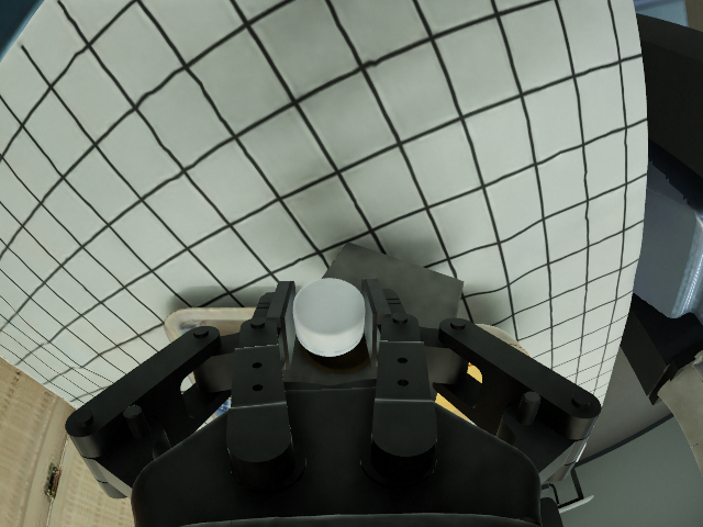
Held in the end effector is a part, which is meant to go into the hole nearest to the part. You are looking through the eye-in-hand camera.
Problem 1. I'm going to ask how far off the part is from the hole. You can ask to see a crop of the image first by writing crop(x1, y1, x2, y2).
crop(260, 260, 440, 440)
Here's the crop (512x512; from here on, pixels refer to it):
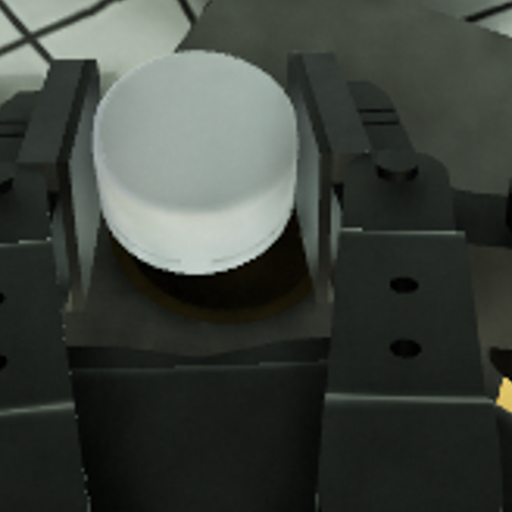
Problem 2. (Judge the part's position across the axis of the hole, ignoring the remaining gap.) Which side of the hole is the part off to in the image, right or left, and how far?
Left, 5 mm
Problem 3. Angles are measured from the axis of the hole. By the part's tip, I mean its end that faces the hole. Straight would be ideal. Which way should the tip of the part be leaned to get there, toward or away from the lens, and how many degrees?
Toward the lens, 6.5°
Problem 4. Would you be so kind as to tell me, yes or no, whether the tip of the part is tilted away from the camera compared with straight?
Yes
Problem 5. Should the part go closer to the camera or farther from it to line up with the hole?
Farther
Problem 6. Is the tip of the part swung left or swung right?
It's swung right.
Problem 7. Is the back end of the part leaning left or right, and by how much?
Left, 4.8°
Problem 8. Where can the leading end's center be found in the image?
[197, 189]
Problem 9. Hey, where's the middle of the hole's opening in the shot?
[221, 228]
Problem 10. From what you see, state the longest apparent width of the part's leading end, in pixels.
194 px
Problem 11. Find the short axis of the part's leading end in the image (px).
161 px
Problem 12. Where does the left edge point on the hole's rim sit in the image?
[125, 214]
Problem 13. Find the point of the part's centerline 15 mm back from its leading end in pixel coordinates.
[195, 132]
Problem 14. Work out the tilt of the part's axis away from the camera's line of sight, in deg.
33.3°
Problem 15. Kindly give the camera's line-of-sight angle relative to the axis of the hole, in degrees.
37.4°
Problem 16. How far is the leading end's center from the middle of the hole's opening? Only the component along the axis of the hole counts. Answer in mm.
13 mm
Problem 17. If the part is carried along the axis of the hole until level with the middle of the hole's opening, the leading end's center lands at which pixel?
[191, 237]
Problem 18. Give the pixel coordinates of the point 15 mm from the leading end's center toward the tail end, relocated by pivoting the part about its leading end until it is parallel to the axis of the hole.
[204, 125]
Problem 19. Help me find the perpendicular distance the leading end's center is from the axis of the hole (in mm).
6 mm
